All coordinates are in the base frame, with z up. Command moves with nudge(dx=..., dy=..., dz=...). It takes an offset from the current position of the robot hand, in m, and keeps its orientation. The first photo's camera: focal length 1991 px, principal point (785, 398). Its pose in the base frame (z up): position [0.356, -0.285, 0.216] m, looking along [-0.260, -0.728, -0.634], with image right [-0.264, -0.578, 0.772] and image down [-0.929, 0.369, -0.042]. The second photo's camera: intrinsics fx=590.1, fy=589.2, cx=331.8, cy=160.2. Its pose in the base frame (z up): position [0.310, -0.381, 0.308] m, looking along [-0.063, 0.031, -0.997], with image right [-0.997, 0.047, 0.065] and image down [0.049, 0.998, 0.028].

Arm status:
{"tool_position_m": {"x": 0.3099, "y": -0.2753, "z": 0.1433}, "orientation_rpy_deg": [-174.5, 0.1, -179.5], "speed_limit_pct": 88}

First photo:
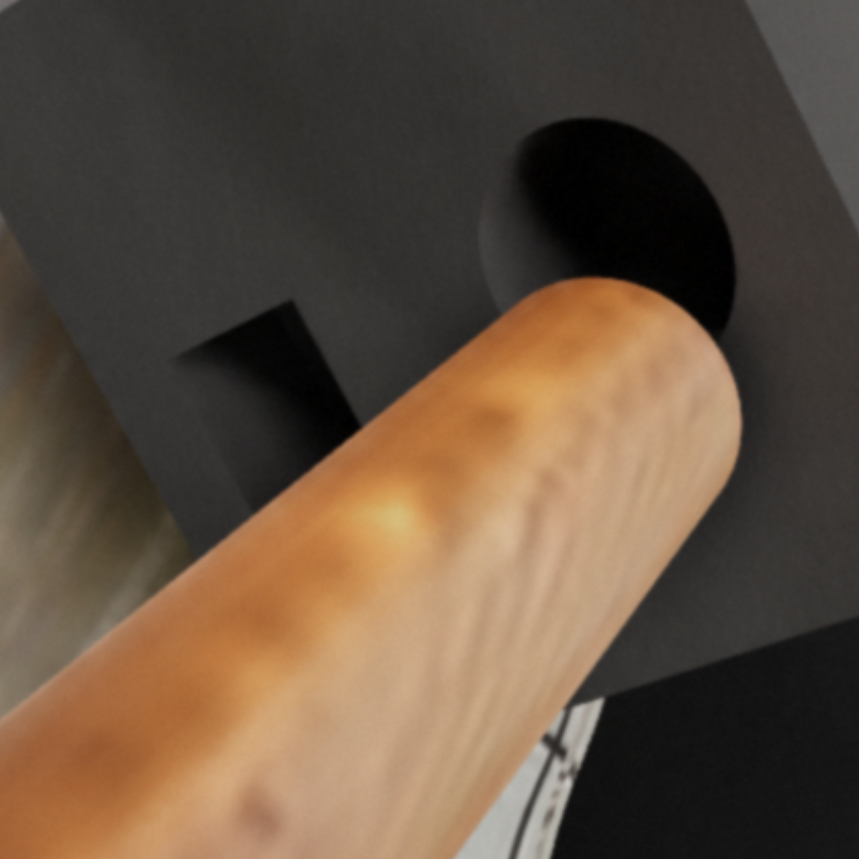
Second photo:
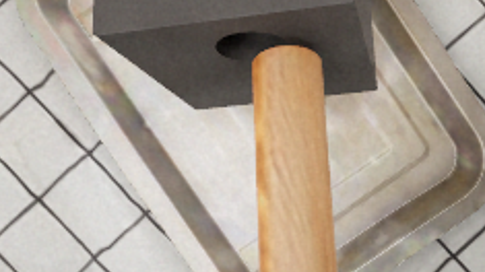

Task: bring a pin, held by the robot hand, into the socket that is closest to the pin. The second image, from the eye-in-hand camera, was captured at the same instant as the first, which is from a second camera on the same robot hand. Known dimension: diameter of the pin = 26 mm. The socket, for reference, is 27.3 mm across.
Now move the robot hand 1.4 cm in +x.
nudge(dx=0.0140, dy=0.0000, dz=0.0000)
